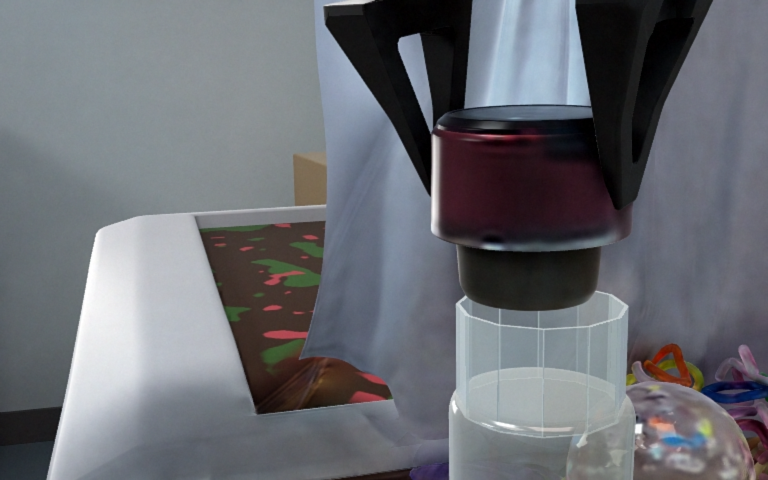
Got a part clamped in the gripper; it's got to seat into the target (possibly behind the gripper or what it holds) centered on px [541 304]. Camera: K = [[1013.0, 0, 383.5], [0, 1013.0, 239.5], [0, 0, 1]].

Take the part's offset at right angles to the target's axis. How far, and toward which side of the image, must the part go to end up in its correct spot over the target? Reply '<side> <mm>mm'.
right 5.0mm

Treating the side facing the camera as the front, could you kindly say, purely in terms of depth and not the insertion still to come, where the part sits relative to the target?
In front of it
